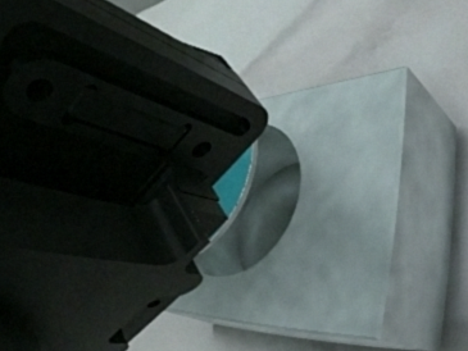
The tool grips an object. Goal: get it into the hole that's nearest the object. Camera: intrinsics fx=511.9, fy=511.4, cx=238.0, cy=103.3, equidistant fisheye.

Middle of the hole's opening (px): (233, 197)
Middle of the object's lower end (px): (193, 176)
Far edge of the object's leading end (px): (154, 155)
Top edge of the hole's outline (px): (270, 124)
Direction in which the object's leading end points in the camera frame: [0.69, 0.43, 0.58]
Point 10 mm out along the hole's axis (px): (215, 188)
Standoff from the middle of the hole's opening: 21.4 mm
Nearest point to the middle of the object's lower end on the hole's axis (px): (194, 176)
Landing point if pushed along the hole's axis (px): (232, 196)
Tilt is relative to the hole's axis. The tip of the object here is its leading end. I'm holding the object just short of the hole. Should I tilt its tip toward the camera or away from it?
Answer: Away from the camera.
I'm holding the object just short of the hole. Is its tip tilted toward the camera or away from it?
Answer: Toward the camera.
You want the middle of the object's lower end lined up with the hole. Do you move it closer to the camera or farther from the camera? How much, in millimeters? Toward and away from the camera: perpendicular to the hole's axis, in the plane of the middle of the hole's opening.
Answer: 0.7 mm closer
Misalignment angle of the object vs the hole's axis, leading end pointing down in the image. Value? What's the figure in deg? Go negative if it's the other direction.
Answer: -2.3
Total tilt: 3.0°
